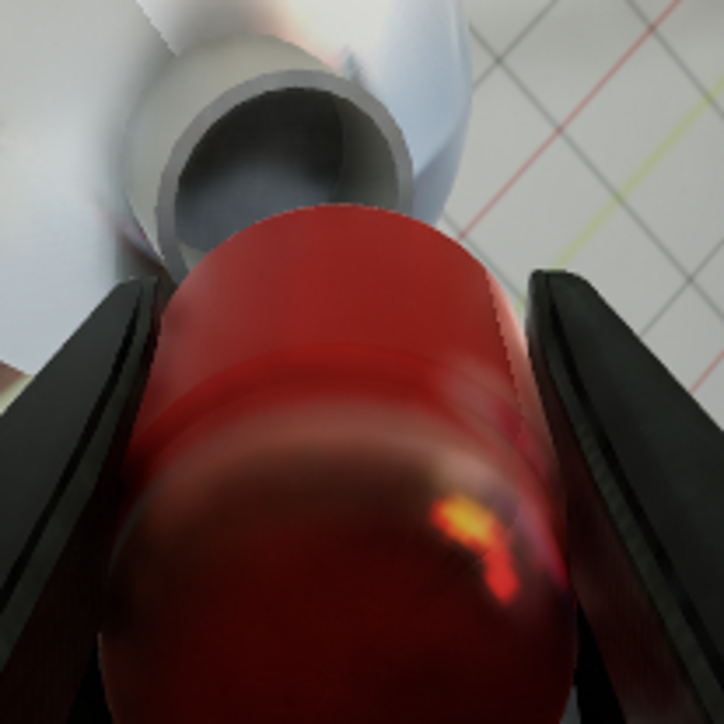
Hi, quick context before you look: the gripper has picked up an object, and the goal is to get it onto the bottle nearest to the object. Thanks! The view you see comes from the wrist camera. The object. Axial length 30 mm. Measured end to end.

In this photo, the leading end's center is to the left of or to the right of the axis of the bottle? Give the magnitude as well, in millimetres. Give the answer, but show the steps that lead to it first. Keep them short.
Leading end at (340, 374), bottle at (290, 201)
Gap along the axis ≈ 11.7 mm
Pushed straight on, it lands at (293, 313)
Its miss has a component of 2.7 px to the right
Scale that way ≈ 11.6 px/mm
Offset = 2.7 / 11.6 = 0.2 mm
Final answer: 0.2 mm right
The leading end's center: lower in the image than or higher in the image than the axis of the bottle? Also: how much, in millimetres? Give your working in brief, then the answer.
Leading end at (340, 374), bottle at (290, 201)
Gap along the axis ≈ 11.7 mm
Pushed straight on, it lands at (293, 313)
Its miss has a component of 112.7 px toward the bottom of the picture
Scale that way ≈ 11.67 px/mm
Offset = 112.7 / 11.67 = 9.7 mm
Final answer: 9.7 mm lower
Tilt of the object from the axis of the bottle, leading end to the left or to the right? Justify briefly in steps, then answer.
Leading end at (340, 374)
30 mm back along its center line: (340, 678)
If it were straight, that would be at (529, 620)
The difference has a component of 180.8 px to the left
At about 18.13 px/mm, that's 180.8 / 18.13 = 10.0 mm
Its tail end leans asin(10.0 / 30) = 19° that way, so its leading end points to the right
Final answer: Right
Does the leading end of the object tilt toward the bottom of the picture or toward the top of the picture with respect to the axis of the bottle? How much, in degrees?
4° up
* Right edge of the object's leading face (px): (526, 377)
